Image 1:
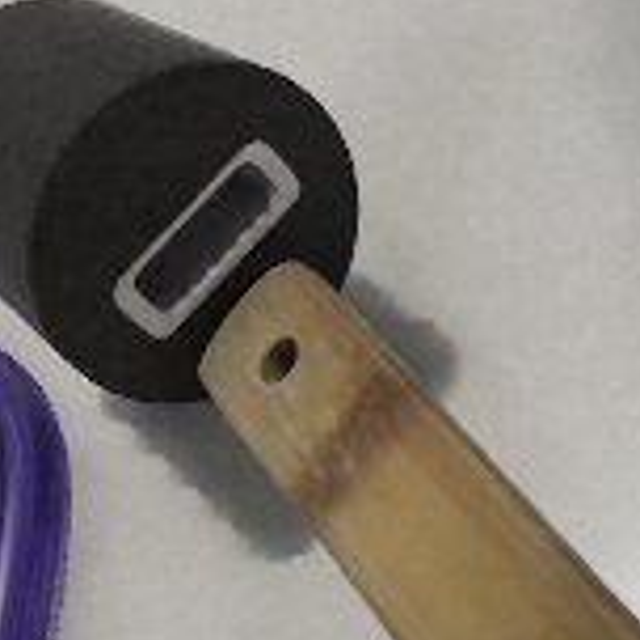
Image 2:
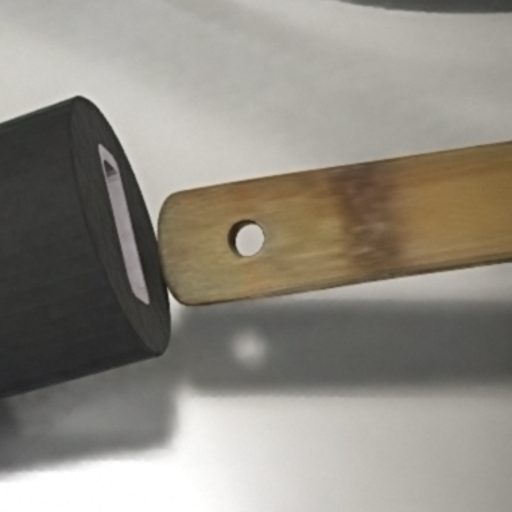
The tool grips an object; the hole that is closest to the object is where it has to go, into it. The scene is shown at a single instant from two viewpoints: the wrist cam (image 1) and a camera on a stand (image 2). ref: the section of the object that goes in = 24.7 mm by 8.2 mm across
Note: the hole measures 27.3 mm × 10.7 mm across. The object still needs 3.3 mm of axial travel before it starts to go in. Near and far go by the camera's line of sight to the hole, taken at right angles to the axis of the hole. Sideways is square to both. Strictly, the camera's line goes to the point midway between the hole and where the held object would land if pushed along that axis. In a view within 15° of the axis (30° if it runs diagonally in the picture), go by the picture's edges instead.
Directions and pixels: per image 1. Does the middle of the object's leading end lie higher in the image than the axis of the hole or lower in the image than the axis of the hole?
lower
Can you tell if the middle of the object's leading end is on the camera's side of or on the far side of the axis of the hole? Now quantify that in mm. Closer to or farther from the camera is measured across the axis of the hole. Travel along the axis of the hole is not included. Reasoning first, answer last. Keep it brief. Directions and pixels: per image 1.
Image 1: leading end at [248, 314], hole at [209, 239]
Image 2: leading end at [160, 253], hole at [123, 223]
Let g be the gap along the axis, d the offset away from image 1's camera, and s the offset downward in image 1
s ≈ 6.5 mm
In image 1 it looks 11.7 mm out along the axis: 0.53 g + 0.85 d - 0.03 s = 11.7
In image 2 it looks 5.6 mm out along the axis: 0.98 g + 0.22 d - 0.04 s = 5.6
Solving: g = 3.3 mm, d = 11.9 mm
So: far side, 11.9 mm
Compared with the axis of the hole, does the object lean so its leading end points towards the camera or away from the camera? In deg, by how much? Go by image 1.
away, 1°
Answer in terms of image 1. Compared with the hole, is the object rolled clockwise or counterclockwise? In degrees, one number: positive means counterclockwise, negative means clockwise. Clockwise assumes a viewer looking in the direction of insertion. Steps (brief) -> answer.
Across its leading end, its midline runs from [215, 356] to [282, 273]
Matched to the hole, that would run from [209, 351] to [288, 278]
So it's rolled about 10° counterclockwise
So: 10
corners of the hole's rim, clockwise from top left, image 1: [248, 154], [287, 198], [171, 323], [126, 283]
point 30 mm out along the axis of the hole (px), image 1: [308, 302]
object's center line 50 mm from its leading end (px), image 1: [390, 483]
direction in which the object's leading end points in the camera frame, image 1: [-0.55, -0.45, 0.71]
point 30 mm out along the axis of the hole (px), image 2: [263, 179]
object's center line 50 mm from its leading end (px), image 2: [401, 218]
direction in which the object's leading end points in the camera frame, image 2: [-0.92, 0.16, 0.36]
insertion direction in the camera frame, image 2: [-0.90, 0.30, 0.31]
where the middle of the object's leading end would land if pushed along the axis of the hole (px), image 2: [146, 257]
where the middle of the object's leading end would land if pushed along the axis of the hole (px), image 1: [239, 307]
